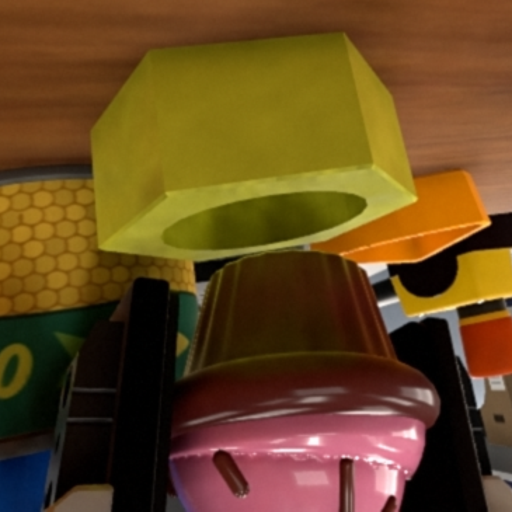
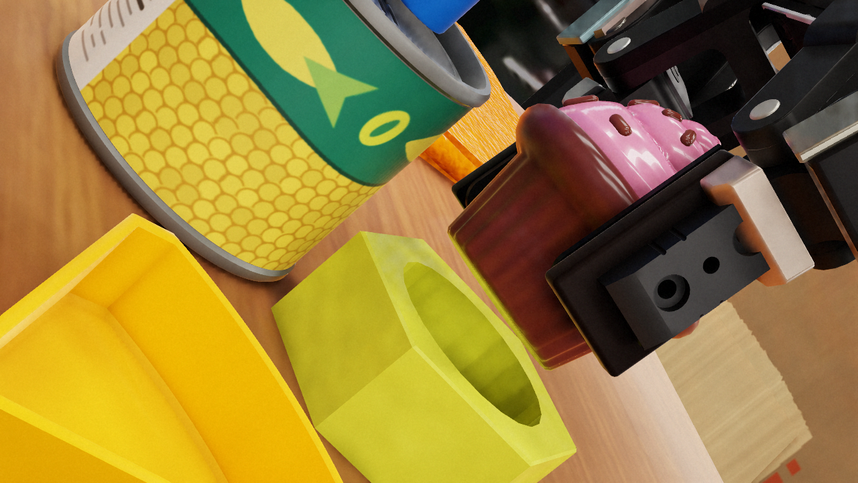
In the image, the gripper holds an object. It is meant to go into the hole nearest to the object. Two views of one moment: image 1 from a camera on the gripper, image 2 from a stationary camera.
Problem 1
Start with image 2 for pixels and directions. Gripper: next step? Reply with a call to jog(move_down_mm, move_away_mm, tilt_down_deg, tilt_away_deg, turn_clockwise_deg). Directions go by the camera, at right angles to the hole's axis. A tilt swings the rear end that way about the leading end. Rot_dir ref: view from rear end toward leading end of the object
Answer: jog(3.4, 8.6, -4, -17, 0)
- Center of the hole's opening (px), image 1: (266, 224)
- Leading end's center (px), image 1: (288, 283)
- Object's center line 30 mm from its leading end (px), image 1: (295, 443)
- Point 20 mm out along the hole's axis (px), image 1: (283, 328)
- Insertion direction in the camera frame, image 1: [-0.19, -0.94, 0.30]
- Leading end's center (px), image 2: (495, 300)
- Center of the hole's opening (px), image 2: (473, 342)
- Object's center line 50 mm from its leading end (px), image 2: (711, 147)
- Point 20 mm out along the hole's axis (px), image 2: (551, 278)
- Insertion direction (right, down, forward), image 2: [-0.74, 0.63, 0.25]
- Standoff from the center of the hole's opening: 10.9 mm
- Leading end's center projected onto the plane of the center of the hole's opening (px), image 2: (452, 336)
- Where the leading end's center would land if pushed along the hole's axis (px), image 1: (279, 232)
